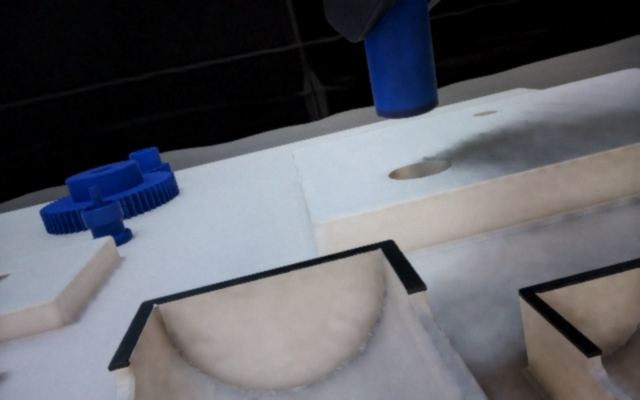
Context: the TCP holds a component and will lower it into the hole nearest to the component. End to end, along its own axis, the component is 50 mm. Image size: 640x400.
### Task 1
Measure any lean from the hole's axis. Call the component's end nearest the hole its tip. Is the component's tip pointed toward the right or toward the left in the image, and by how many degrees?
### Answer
Toward the left, 2.0°
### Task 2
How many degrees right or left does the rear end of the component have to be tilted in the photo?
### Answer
2.0° left.
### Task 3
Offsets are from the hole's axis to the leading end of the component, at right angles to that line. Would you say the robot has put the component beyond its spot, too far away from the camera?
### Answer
No
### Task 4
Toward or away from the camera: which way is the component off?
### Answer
Toward the camera
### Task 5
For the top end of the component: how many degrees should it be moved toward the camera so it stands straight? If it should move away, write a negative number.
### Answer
-7.7°
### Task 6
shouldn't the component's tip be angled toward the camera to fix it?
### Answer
yes
